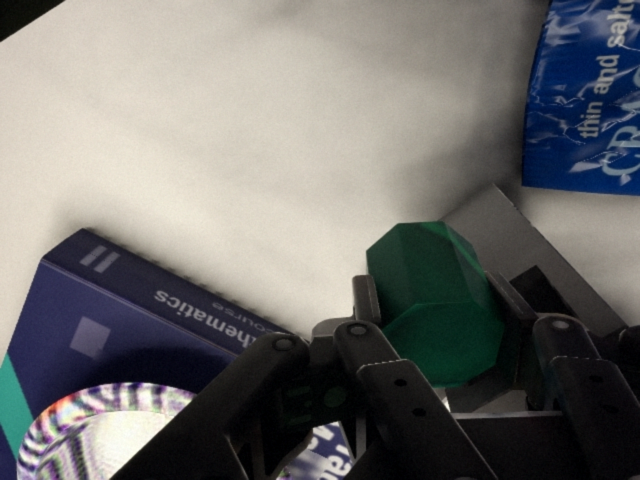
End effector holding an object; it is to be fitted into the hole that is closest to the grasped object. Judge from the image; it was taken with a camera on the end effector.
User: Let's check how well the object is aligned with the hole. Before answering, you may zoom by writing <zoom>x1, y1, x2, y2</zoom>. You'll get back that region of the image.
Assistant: <zoom>250, 90, 640, 480</zoom>
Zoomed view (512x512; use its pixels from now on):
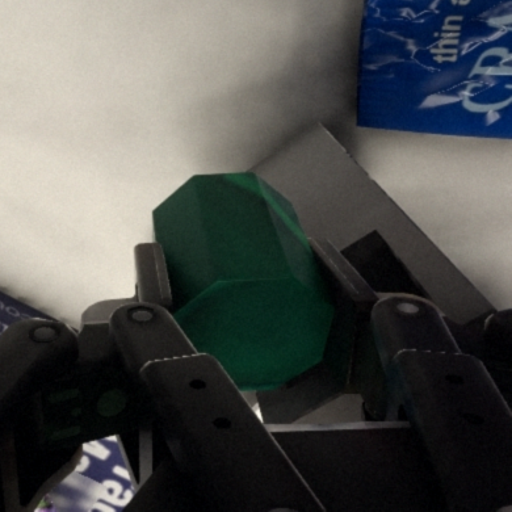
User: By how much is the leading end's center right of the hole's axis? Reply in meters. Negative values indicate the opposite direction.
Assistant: -0.013
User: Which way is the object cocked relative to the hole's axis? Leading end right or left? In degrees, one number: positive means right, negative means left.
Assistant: +11.9
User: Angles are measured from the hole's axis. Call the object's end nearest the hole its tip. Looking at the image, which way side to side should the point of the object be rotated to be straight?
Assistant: Left
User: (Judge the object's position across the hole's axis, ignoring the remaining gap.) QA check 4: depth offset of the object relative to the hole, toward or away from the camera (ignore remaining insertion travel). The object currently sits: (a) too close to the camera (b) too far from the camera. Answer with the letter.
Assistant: a
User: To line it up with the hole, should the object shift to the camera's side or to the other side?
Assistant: the other side
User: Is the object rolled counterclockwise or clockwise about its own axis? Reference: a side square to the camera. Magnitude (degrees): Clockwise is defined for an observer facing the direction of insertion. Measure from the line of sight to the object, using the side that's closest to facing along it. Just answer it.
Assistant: 27.2° clockwise
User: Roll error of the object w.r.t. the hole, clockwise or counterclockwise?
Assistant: clockwise
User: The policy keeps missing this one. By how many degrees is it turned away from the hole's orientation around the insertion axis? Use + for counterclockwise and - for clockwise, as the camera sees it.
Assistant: -7.1°
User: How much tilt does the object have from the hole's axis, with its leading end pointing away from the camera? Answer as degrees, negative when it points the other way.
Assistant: +10.5
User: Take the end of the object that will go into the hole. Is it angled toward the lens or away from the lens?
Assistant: Away from the lens
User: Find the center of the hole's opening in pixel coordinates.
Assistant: (335, 302)
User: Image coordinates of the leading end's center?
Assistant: (281, 313)
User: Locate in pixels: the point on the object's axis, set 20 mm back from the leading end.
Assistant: (228, 275)
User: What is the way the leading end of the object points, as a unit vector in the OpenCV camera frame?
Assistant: [0.76, 0.53, 0.38]
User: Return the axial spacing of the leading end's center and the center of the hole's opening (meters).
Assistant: 0.009
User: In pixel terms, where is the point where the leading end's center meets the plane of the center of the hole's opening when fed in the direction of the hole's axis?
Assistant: (301, 338)
